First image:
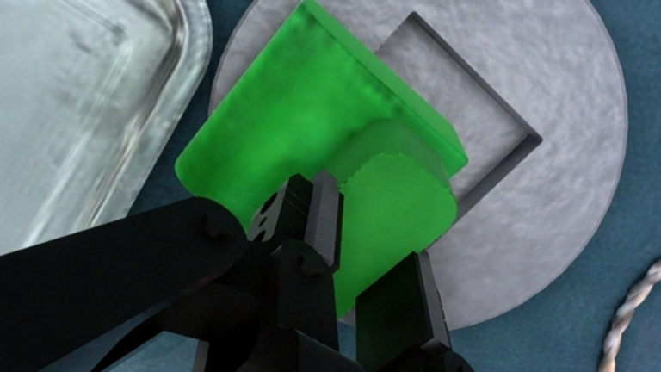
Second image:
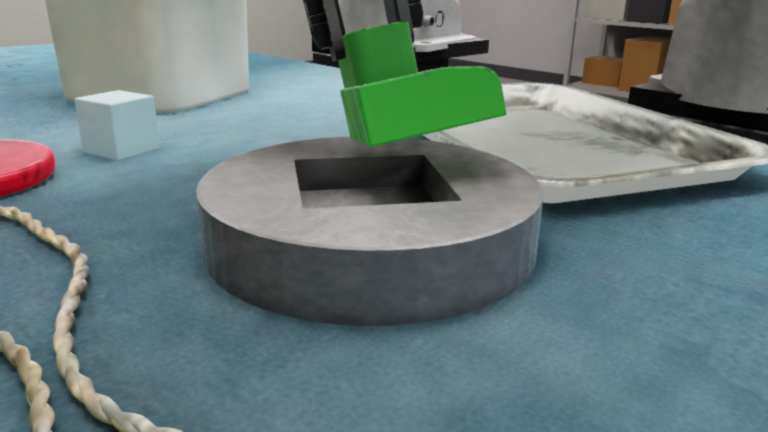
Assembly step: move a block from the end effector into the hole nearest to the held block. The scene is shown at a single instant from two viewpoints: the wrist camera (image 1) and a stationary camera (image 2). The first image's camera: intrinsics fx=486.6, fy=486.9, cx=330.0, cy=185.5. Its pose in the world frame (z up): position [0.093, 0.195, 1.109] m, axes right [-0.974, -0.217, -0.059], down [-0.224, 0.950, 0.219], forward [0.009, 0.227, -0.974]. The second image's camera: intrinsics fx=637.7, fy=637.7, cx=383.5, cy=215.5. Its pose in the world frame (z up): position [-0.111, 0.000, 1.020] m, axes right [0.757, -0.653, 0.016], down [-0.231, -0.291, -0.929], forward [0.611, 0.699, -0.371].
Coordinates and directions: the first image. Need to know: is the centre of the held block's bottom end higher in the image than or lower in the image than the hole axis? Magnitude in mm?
Higher, 5.5 mm

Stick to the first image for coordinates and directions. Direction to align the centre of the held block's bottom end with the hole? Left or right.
Right

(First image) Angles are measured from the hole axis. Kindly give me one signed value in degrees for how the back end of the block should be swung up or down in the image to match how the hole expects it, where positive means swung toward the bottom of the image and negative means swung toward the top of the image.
-16°

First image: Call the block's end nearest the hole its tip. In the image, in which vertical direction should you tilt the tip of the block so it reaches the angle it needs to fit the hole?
Down

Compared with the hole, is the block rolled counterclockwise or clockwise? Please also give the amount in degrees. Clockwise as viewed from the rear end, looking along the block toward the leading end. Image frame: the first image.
Counterclockwise, 1°
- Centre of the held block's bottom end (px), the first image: [318, 136]
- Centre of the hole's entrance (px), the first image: [411, 145]
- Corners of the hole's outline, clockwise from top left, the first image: [414, 9], [544, 139], [409, 266], [284, 150]
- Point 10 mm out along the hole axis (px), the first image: [414, 149]
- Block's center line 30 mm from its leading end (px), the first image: [310, 177]
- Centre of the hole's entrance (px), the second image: [370, 178]
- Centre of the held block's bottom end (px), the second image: [422, 128]
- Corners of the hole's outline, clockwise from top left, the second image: [294, 159], [423, 154], [462, 200], [302, 208]
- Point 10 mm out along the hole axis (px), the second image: [371, 157]
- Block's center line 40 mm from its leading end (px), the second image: [405, 44]
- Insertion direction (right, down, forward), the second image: [-0.02, 0.93, 0.37]
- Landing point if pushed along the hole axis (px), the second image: [420, 164]
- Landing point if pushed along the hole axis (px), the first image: [322, 130]

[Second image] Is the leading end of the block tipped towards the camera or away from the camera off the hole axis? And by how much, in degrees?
Towards, 9°

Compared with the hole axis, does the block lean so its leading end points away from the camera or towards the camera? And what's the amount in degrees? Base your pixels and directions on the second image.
Towards, 9°

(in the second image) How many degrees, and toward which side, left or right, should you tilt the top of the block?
13 degrees, right
